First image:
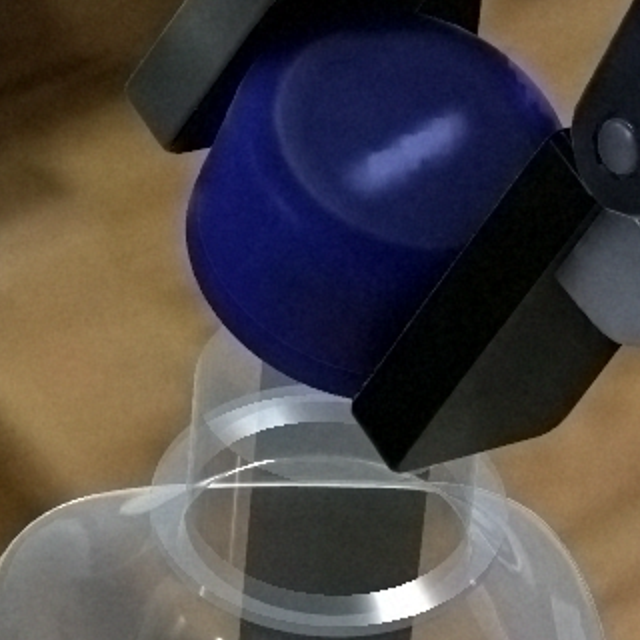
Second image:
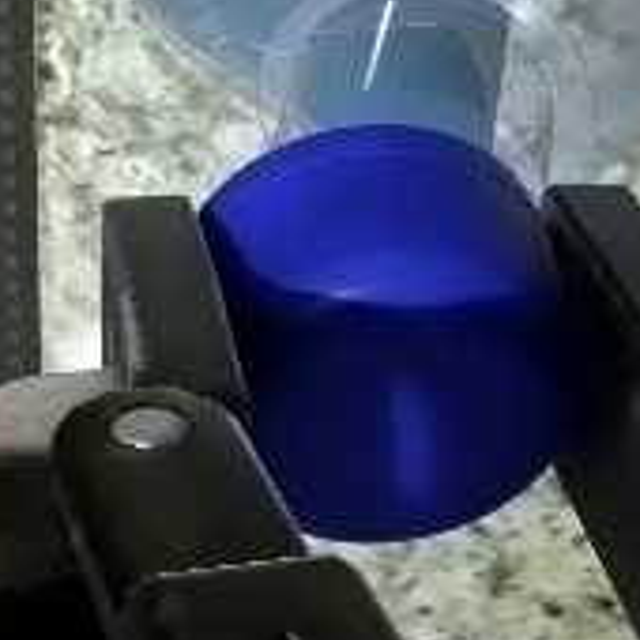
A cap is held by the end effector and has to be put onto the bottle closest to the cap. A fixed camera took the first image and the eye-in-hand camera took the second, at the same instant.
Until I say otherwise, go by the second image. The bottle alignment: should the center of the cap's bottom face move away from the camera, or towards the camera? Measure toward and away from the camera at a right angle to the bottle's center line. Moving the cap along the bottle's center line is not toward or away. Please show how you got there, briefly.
The second image: leading end at (358, 270), bottle at (399, 203)
The first image: leading end at (356, 258), bottle at (339, 384)
Let g be the gap along the axis, d the offset away from the second image's camera, and s the offset to the right in the second image
s ≈ -2.4 mm
In the second image it looks 6.1 mm out along the axis: 0.65 g + 0.76 d + 0.01 s = 6.1
In the first image it looks 11.1 mm out along the axis: 0.72 g - 0.42 d - 0.55 s = 11.1
Solving: g = 12.2 mm, d = -2.4 mm
=> away

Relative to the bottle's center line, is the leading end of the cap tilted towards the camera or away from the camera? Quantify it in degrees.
away, 4°

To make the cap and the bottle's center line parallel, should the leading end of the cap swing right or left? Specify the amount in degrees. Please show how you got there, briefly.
Leading end at (358, 270)
10 mm back along its center line: (377, 351)
If it were straight, that would be at (343, 354)
The difference has a component of 33.3 px right
At about 12.73 px/mm, that's 33.3 / 12.73 = 2.6 mm
Its tail end leans asin(2.6 / 10) = 15° that way, so its leading end points left
=> right, 15°
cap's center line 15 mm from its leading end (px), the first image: (403, 157)
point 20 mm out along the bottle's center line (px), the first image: (354, 217)
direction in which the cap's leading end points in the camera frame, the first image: [-0.18, 0.54, 0.82]
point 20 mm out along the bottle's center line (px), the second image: (372, 361)
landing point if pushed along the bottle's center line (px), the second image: (375, 178)
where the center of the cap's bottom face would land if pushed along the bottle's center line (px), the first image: (347, 359)
